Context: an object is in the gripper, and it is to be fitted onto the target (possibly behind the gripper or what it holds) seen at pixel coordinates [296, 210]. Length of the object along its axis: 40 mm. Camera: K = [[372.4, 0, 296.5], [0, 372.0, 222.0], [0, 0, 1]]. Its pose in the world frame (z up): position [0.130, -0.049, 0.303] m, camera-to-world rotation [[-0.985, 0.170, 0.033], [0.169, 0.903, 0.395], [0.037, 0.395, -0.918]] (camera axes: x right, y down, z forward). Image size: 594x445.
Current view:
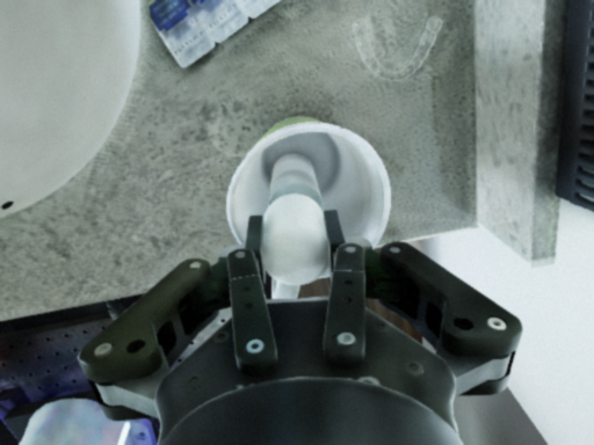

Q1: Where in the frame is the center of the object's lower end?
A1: (293, 221)
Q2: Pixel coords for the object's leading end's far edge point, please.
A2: (295, 247)
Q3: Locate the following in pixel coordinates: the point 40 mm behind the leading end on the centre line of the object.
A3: (296, 258)
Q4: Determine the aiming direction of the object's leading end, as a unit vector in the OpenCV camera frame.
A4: [-0.04, -0.45, 0.89]
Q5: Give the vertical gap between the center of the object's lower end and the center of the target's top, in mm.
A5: 17.8 mm
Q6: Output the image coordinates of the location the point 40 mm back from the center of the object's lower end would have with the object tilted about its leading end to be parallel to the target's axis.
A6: (296, 254)
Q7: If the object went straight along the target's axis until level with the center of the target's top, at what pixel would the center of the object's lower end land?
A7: (292, 210)
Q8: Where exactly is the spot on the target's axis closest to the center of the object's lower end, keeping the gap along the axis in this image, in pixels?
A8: (297, 221)
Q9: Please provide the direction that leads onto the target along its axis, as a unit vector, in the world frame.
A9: [0.00, 0.00, -1.00]
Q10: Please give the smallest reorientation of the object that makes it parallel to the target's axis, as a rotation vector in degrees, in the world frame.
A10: [3, 0, 0]
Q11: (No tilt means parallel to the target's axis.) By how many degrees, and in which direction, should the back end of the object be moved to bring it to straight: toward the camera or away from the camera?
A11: 3.3°, toward the camera
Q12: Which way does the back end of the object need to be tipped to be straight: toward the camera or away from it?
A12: The back end needs to be tipped toward the camera.
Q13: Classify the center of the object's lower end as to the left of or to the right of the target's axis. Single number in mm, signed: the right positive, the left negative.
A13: -2.1
